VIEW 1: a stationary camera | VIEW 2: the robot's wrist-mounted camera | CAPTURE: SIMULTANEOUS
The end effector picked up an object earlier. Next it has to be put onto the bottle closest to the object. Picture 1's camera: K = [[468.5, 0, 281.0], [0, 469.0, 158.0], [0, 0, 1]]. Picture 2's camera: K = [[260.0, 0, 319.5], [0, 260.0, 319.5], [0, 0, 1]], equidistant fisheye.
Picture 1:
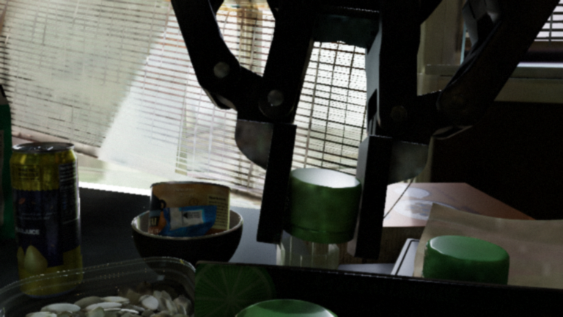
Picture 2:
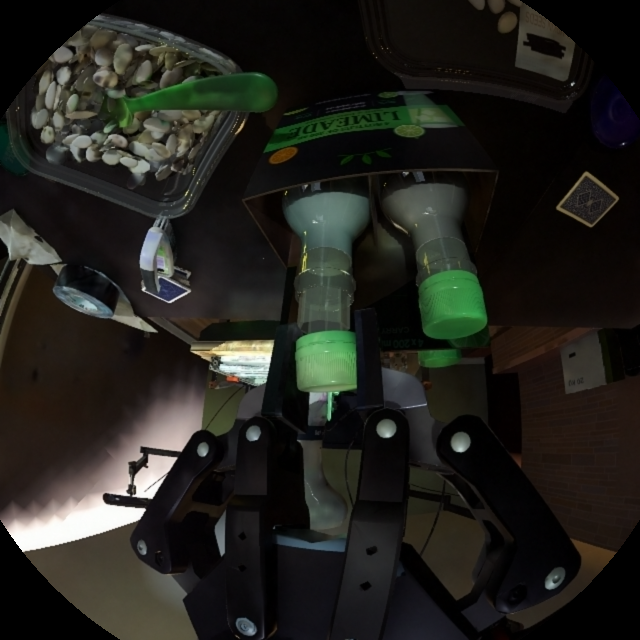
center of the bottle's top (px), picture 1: (307, 245)
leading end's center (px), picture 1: (317, 228)
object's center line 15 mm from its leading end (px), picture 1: (324, 185)
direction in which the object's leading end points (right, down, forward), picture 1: [-0.12, 0.97, 0.22]
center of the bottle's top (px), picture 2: (323, 328)
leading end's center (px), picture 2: (329, 341)
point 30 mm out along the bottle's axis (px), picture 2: (319, 407)
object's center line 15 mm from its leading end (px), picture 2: (332, 381)
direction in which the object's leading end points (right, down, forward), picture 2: [-0.05, -0.93, 0.37]
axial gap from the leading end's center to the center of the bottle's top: 0.006 m
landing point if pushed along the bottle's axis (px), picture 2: (330, 327)
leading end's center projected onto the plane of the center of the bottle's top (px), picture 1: (316, 244)

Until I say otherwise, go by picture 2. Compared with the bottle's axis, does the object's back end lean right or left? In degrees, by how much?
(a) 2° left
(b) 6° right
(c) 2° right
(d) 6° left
b

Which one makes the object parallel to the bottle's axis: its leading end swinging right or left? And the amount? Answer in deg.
right, 6°

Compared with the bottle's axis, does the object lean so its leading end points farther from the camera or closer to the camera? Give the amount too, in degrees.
closer, 1°

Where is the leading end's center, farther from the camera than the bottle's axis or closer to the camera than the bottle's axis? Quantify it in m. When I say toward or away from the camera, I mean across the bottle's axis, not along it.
closer, 0.002 m
